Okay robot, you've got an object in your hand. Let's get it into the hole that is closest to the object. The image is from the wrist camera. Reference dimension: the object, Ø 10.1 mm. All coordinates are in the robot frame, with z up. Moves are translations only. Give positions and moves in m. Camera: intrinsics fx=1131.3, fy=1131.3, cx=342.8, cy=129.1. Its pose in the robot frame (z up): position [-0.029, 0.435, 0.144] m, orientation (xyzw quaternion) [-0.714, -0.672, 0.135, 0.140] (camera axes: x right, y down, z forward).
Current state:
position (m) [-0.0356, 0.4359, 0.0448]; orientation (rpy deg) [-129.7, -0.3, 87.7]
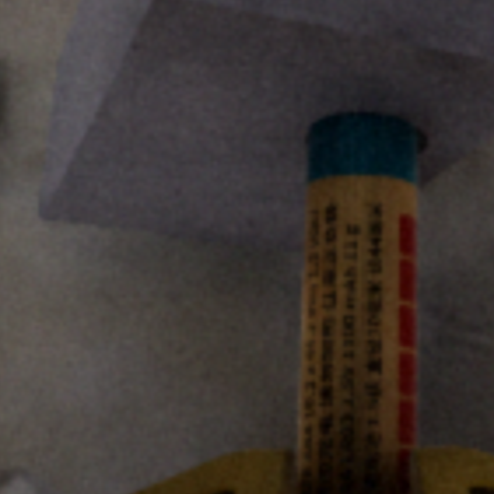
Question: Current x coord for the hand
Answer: -0.0356

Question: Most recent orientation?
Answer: [-129.7, -0.3, 87.7]
